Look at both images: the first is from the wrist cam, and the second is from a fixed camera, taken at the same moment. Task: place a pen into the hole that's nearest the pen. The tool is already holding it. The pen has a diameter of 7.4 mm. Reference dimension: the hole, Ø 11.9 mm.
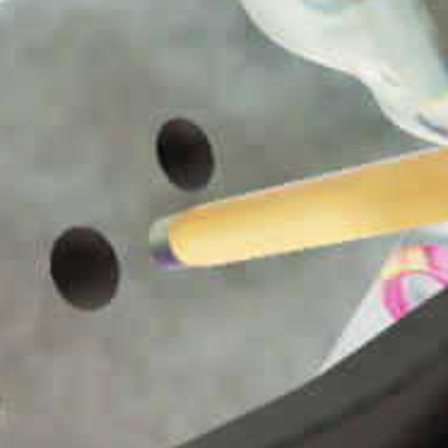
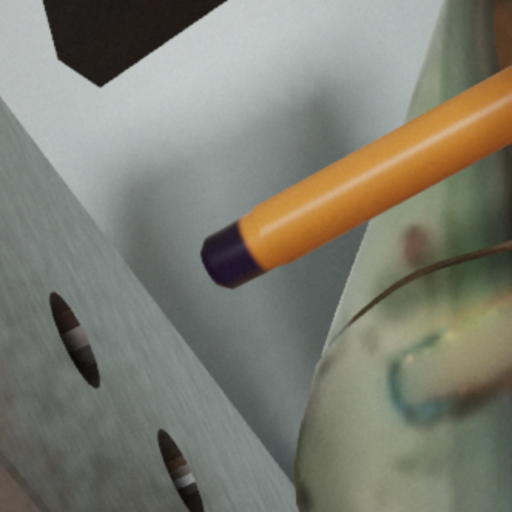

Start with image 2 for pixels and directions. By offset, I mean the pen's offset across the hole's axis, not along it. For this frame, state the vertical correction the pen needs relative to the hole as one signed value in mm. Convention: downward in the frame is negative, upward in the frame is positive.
-1 mm

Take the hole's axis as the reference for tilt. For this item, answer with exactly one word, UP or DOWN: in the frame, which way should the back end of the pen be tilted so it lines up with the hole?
DOWN

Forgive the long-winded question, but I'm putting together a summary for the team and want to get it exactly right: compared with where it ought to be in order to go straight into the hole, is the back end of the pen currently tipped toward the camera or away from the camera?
Toward

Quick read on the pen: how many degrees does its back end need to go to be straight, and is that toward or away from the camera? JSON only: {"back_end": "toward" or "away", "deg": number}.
{"back_end": "away", "deg": 5}
